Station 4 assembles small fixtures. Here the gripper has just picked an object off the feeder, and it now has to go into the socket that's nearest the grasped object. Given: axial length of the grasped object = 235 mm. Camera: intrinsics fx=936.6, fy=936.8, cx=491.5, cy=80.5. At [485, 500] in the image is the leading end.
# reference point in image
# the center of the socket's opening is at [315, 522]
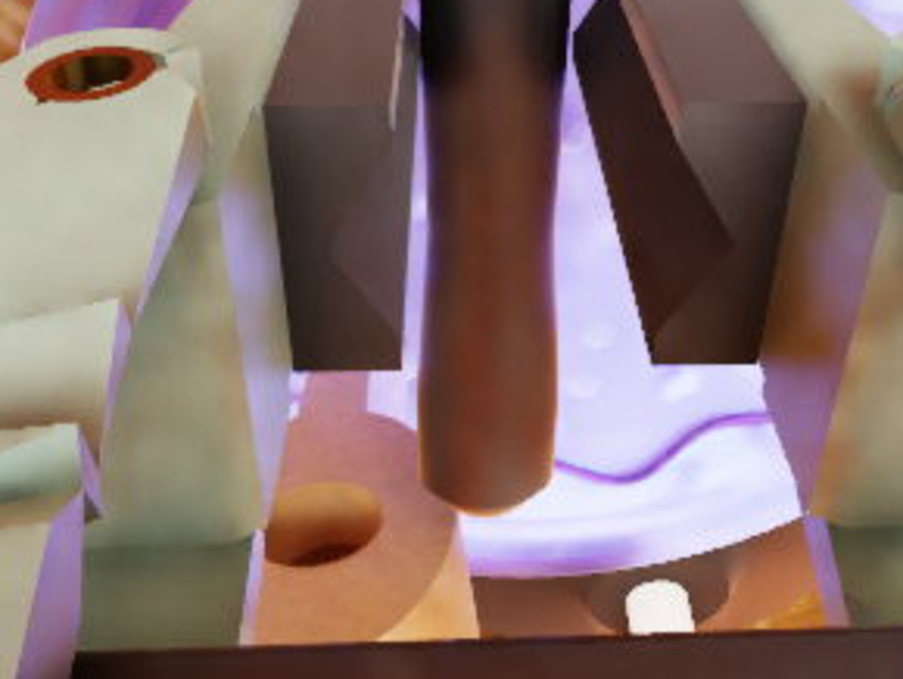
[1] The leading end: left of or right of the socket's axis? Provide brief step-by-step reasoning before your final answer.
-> Leading end at [485, 500], socket at [315, 522]
Gap along the axis ≈ 2.6 mm
Pushed straight in, it lands at [487, 511]
Its miss has a component of 170.2 px right
Scale that way ≈ 6.99 px/mm
Offset = 170.2 / 6.99 = 24.3 mm
Final answer: right
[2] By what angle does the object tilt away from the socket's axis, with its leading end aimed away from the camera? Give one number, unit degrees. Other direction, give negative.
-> -2
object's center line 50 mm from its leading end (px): [490, 216]
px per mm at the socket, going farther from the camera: 6.0
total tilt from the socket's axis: 7°
